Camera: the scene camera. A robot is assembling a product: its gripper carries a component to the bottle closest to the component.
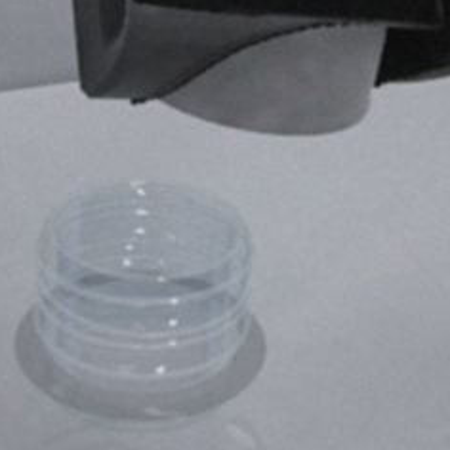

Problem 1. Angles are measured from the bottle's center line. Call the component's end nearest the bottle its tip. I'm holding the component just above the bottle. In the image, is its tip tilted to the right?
No

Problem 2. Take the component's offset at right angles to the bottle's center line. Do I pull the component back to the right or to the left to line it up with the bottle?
left

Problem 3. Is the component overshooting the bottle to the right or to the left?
right

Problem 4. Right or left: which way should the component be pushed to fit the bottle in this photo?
It should be pushed to the left.

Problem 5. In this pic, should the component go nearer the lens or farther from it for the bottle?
Nearer

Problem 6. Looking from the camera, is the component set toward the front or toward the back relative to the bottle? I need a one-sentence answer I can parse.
It is set toward the back.

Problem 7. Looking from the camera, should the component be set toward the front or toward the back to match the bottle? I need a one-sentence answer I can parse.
It should be set toward the front.
